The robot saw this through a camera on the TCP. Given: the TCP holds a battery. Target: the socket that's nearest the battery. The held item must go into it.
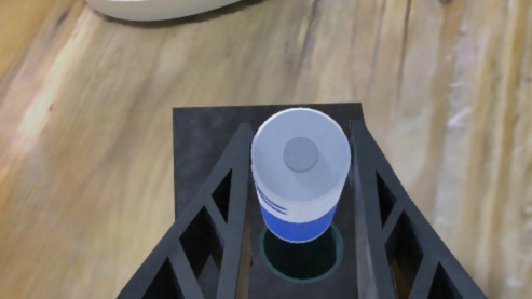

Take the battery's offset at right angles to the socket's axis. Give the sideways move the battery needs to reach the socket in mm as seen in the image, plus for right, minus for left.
+2 mm
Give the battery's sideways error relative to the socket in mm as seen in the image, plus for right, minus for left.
-2 mm
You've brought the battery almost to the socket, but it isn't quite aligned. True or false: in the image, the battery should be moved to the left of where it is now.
False
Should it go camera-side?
Yes.
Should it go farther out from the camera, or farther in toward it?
Farther in toward the camera, 1 mm.
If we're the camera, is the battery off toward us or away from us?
away from us
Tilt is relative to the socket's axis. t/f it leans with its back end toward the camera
true
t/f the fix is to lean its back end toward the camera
false
